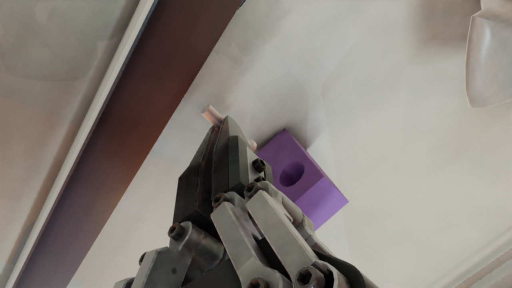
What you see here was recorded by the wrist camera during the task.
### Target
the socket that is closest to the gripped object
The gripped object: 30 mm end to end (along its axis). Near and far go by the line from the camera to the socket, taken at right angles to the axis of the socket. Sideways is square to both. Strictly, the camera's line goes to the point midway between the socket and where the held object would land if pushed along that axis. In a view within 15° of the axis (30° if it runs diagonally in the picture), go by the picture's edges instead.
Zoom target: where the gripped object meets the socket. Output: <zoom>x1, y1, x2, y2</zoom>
<zoom>160, 90, 320, 250</zoom>
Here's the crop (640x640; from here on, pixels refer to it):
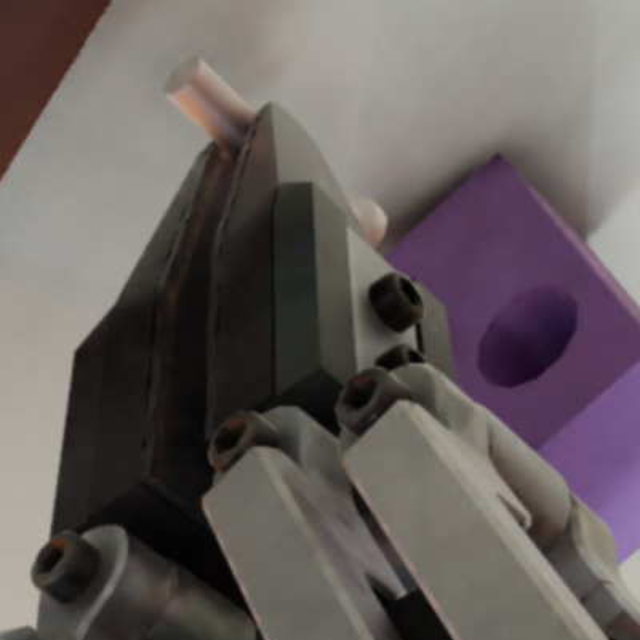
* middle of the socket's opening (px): [526, 335]
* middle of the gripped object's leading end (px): [354, 241]
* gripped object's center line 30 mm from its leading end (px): [182, 75]
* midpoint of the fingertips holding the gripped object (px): [259, 130]
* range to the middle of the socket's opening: 21.7 cm
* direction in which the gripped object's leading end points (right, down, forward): [0.62, 0.61, 0.49]
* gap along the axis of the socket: 30.3 mm
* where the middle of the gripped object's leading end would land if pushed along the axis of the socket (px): [502, 377]
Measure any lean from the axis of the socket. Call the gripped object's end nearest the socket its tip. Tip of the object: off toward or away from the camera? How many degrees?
Toward, 3°
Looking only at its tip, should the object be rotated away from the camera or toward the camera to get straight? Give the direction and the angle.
Away from the camera, 3°
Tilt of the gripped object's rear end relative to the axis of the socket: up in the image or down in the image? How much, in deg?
up, 1°
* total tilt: 3°
